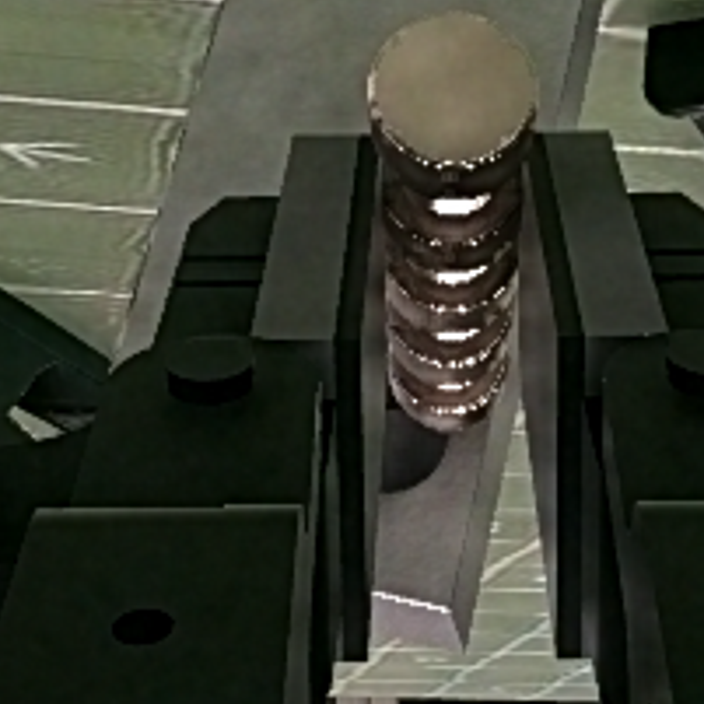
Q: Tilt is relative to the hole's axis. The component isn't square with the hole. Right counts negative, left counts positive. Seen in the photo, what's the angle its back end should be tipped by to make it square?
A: 4°

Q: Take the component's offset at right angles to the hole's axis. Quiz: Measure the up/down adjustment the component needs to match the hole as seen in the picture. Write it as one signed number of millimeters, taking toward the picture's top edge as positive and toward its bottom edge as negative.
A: -3.3 mm

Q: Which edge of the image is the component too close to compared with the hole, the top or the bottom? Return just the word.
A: top

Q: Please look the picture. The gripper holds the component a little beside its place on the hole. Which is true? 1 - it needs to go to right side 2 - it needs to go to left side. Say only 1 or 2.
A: 2

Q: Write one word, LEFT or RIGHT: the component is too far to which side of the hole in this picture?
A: RIGHT

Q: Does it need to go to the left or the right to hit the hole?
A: left
